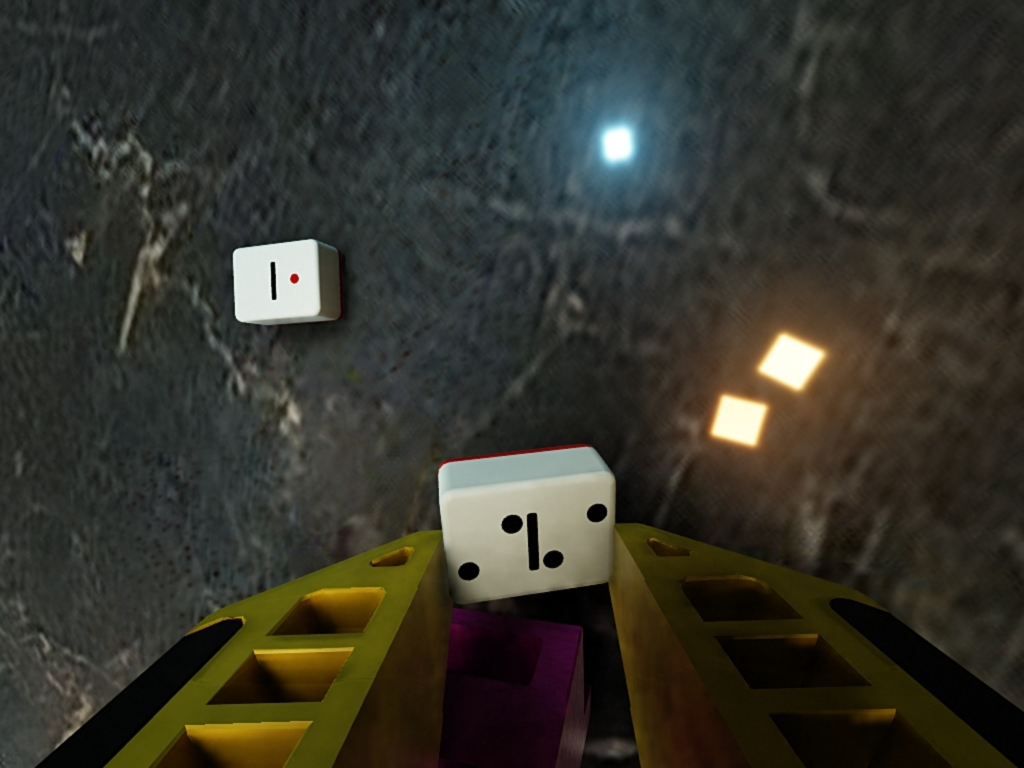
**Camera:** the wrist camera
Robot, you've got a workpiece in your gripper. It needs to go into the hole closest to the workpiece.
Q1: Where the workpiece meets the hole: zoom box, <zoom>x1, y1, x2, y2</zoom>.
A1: <zoom>330, 258, 840, 768</zoom>
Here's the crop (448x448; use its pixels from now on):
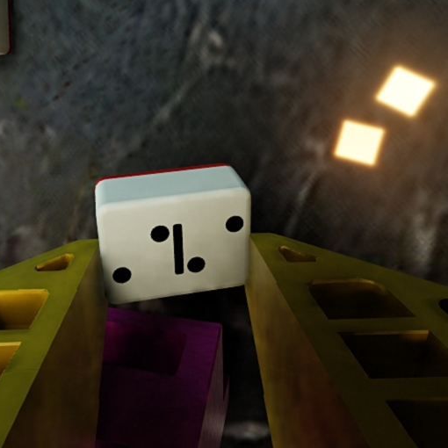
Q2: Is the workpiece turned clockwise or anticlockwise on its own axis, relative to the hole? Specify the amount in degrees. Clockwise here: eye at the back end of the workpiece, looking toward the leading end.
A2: 23.8° anticlockwise
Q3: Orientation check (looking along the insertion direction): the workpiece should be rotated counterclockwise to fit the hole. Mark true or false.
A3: False
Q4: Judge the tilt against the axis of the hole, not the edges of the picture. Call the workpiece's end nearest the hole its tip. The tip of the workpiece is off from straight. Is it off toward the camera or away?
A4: away
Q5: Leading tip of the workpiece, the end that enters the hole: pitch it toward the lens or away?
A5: Toward the lens
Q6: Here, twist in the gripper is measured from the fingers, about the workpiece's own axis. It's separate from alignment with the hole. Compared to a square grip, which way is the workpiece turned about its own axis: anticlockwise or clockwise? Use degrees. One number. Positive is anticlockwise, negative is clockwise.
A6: 9.3
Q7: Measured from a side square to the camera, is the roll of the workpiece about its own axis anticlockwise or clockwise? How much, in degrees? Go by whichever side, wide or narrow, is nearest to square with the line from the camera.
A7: 8.6° anticlockwise
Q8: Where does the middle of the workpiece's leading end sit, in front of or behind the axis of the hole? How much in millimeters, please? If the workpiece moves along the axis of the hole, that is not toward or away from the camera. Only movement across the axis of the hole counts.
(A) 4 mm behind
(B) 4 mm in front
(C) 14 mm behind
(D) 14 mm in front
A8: D
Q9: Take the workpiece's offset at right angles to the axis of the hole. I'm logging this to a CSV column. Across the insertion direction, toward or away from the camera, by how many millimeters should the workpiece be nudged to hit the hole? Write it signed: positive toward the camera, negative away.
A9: -14
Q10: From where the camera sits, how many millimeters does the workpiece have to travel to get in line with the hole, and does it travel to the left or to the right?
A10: 12 mm, to the left
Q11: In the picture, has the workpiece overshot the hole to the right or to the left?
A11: It has overshot to the right.
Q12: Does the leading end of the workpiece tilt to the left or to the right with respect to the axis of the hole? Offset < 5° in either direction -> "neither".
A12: neither
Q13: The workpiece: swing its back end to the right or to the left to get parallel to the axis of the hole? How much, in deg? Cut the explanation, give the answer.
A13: 0.7° right
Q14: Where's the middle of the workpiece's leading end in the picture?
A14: (174, 275)
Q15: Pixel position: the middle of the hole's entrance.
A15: (125, 343)
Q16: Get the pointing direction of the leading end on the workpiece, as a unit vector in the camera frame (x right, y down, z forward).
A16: [0.05, 0.95, 0.30]
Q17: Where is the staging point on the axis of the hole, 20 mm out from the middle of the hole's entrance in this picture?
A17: (119, 273)
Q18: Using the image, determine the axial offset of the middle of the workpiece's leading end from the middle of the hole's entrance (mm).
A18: 27
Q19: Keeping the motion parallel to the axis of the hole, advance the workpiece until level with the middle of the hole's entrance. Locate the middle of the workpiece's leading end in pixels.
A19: (179, 385)
